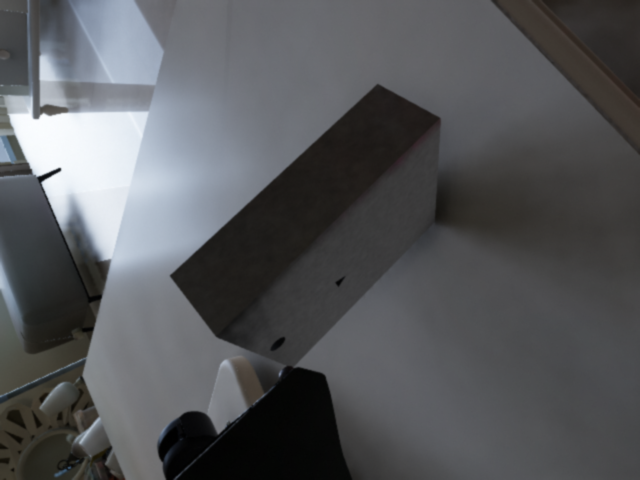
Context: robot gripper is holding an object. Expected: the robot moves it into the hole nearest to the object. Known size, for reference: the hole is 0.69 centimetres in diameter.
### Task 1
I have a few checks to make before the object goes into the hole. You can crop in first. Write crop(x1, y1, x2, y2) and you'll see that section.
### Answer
crop(230, 320, 330, 420)
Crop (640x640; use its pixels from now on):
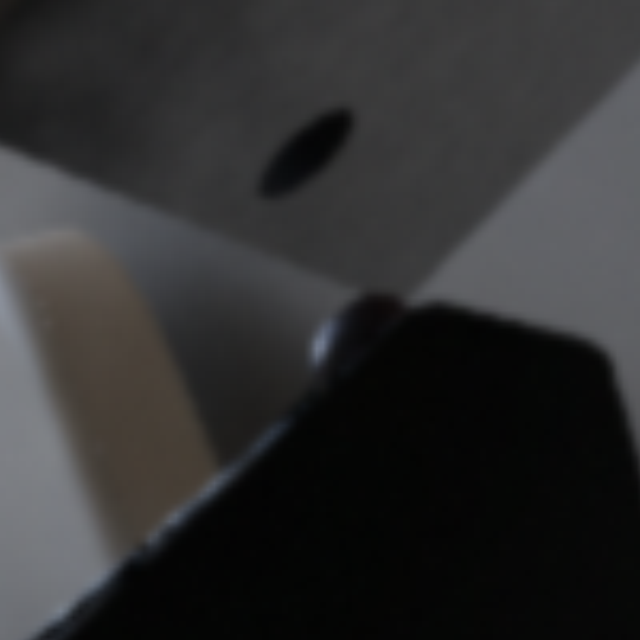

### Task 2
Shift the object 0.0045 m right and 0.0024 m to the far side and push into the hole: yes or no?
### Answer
No. Tilt the object's back end 8° to the near side, pivoting on its leading end. Then make that move, and push it straight in.

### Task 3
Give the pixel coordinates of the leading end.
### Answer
(340, 320)

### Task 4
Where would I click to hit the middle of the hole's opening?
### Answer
(306, 154)

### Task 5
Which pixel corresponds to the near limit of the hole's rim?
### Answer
(293, 136)

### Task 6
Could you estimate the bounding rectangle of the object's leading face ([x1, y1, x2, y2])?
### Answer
[296, 279, 383, 362]

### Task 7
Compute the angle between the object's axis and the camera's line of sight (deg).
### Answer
80

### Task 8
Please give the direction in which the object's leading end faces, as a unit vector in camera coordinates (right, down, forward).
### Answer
[-0.68, -0.64, 0.34]

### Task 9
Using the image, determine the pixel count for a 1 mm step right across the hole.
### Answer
17.7

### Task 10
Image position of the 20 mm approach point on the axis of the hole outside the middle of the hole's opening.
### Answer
(531, 415)

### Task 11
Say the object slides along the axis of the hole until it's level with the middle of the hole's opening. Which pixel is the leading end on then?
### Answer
(237, 196)

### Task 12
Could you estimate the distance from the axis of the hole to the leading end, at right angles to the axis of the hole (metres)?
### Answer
0.0051
